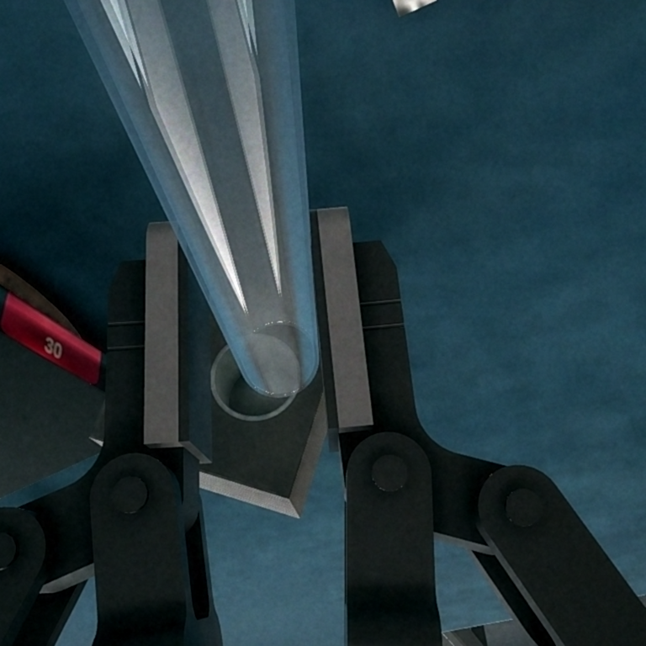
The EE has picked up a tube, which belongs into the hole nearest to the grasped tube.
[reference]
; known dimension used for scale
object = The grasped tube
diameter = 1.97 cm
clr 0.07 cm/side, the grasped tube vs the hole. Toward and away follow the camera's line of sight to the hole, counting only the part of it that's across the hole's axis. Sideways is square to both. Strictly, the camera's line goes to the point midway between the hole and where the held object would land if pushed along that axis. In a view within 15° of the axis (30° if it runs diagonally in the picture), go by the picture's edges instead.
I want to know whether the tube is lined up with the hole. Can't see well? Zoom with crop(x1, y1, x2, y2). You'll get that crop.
crop(190, 240, 440, 490)
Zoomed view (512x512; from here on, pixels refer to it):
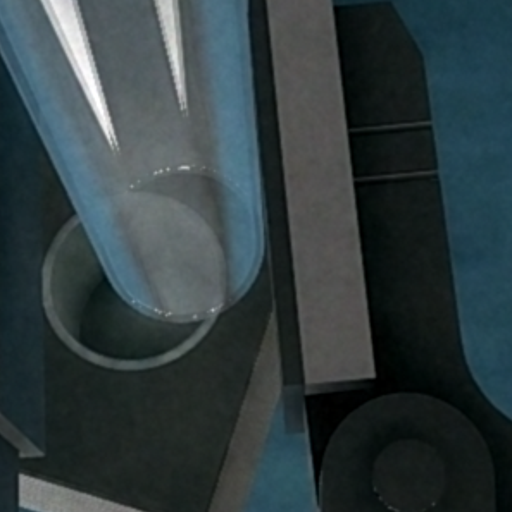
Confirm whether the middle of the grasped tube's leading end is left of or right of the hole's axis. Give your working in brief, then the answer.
Leading end at (182, 243), hole at (133, 279)
Gap along the axis ≈ 8.8 mm
Pushed straight in, it lands at (189, 265)
Its miss has a component of 57.0 px right
Scale that way ≈ 7.97 px/mm
Offset = 57.0 / 7.97 = 7.2 mm
Final answer: right
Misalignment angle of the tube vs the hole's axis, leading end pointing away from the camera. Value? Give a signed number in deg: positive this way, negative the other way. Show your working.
If it were straight, the tube would be seen about 19° from end-on
It's seen about 15° from end-on
Its back end leans 19 - 15 = 4° toward the camera, so its leading end points away from the camera
Final answer: +4
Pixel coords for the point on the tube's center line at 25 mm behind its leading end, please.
(166, 182)
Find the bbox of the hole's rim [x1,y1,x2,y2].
[50, 200, 217, 360]
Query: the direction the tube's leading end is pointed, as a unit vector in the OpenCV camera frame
[0.01, 0.30, 0.95]
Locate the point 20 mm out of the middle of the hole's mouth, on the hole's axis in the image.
(112, 227)
